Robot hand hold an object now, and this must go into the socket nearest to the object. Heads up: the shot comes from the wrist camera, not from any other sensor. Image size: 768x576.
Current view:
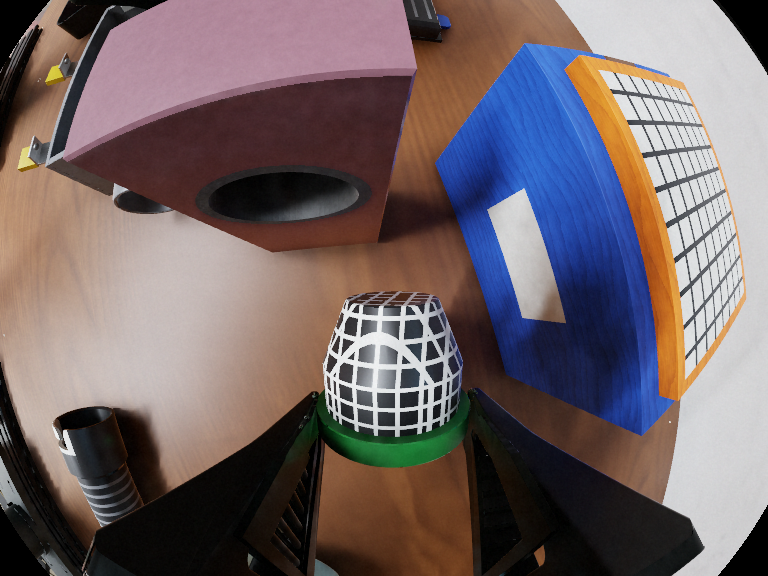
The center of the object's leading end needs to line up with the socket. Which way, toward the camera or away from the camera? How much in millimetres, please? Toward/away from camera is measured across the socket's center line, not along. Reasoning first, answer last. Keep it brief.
Leading end at (392, 297), socket at (283, 202)
Gap along the axis ≈ 30.3 mm
Pushed straight in, it lands at (382, 188)
Its miss has a component of 7.5 px toward the camera
Scale that way ≈ 1.13 px/mm
Offset = 7.5 / 1.13 = 6.6 mm
Answer: Away, 6.6 mm
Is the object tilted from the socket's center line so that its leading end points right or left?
Right
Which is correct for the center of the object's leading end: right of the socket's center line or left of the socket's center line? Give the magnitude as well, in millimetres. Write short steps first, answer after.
Leading end at (392, 297), socket at (283, 202)
Gap along the axis ≈ 30.3 mm
Pushed straight in, it lands at (382, 188)
Its miss has a component of 100.4 px right
Scale that way ≈ 3.54 px/mm
Offset = 100.4 / 3.54 = 28.4 mm
Answer: Right, 28.4 mm
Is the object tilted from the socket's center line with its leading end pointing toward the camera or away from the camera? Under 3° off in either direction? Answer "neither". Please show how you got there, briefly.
If it were straight, the object would be seen about 91° from end-on
It's seen about 99° from end-on
Its back end leans 99 - 91 = 8° away from the camera, so its leading end points toward the camera
Answer: Toward
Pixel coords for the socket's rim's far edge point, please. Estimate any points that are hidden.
(293, 220)
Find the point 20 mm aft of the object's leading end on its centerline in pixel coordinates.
(392, 367)
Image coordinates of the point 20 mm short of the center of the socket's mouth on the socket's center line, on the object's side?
(286, 269)
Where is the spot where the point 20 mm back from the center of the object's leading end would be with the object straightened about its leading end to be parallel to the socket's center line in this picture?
(398, 370)
